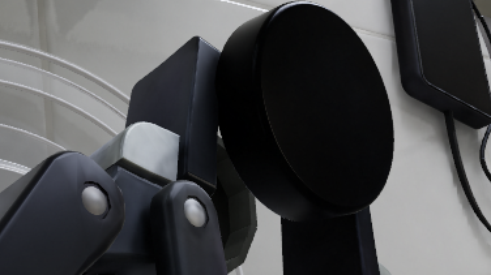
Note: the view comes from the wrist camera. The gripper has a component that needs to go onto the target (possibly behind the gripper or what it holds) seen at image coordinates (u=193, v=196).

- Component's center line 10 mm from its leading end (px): (326,104)
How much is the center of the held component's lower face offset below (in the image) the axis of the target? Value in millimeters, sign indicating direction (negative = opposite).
-5.6
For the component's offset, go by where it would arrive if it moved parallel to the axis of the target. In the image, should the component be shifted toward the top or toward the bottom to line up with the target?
Toward the bottom
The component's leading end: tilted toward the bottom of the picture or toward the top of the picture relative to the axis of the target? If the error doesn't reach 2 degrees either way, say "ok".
Up
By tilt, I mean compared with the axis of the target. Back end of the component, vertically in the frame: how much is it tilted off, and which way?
8°, down
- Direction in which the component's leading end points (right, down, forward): [-0.73, 0.31, 0.61]
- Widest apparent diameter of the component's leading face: 211 px
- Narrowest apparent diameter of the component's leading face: 132 px
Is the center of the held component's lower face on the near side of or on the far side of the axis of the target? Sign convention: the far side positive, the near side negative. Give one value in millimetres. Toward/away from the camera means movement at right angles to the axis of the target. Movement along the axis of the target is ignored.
8.4
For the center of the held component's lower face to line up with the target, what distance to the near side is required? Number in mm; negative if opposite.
8.4
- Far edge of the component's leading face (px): (343,89)
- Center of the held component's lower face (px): (290,115)
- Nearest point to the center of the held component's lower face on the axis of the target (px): (280,151)
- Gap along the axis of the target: 30.7 mm
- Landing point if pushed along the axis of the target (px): (206,162)
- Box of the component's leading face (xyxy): [213, 17, 354, 222]
